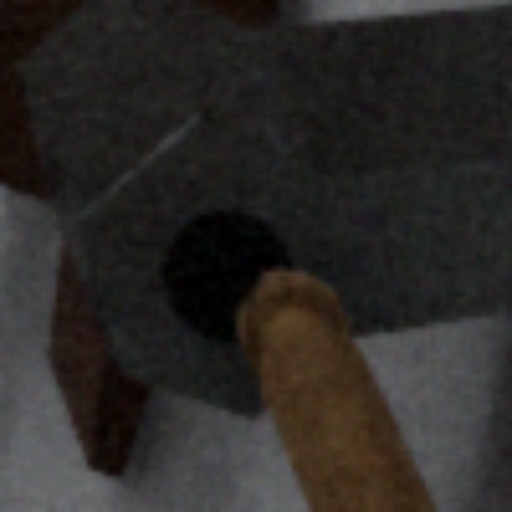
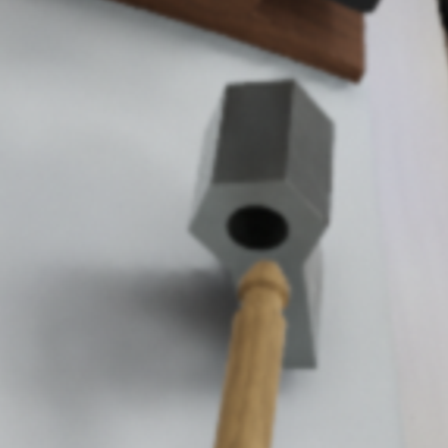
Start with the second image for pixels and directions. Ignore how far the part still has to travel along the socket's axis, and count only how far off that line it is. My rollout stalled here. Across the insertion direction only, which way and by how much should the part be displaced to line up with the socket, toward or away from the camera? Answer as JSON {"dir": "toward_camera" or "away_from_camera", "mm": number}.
{"dir": "toward_camera", "mm": 2.5}

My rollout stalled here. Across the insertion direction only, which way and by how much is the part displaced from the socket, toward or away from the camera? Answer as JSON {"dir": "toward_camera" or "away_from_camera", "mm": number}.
{"dir": "away_from_camera", "mm": 2.5}

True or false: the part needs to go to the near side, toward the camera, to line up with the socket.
True

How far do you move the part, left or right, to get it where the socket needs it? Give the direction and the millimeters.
2.7 mm left
